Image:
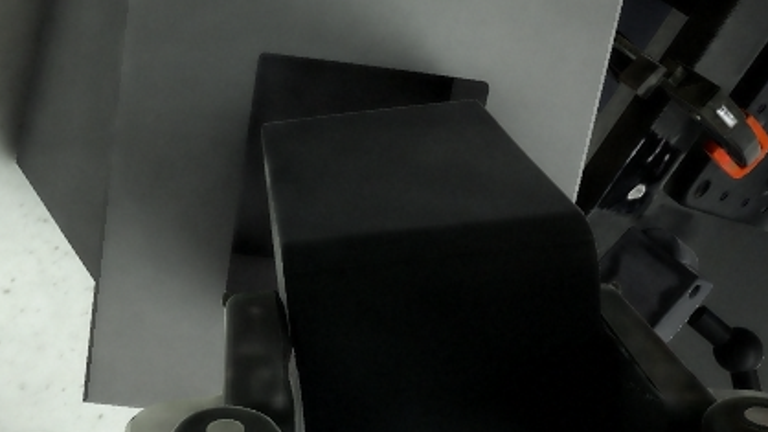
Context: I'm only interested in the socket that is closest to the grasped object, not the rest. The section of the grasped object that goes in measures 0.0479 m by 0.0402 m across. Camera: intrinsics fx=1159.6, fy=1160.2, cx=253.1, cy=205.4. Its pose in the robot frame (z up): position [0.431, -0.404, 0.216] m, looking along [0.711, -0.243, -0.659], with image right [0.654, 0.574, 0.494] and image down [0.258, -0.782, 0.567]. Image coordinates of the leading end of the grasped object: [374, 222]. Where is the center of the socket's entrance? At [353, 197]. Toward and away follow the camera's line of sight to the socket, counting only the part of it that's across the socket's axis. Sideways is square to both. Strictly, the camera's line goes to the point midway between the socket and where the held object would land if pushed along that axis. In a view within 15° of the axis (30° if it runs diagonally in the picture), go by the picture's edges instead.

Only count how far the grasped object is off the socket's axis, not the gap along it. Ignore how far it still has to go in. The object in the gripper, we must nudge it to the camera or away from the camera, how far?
To the camera, 6 mm.

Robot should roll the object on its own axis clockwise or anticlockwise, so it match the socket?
clockwise

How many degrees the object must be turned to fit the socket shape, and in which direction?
14° clockwise

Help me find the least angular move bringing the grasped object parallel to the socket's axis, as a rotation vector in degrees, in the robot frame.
[0, 0, 0]

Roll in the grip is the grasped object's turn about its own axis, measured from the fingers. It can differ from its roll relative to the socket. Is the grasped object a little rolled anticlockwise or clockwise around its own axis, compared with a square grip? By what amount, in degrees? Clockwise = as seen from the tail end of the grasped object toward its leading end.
anticlockwise, 6 degrees

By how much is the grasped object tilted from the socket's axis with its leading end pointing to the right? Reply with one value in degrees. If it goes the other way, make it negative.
0

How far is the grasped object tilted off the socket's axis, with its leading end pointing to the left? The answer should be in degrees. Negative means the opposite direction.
0
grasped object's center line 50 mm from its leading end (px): [417, 330]
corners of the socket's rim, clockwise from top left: [259, 50], [490, 81], [439, 331], [223, 306]
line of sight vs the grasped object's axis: 21 degrees
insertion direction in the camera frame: [-0.03, -0.31, 0.95]
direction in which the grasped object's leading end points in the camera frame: [-0.03, -0.32, 0.95]
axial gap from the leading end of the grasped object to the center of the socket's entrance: 2 mm
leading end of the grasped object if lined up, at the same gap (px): [354, 200]
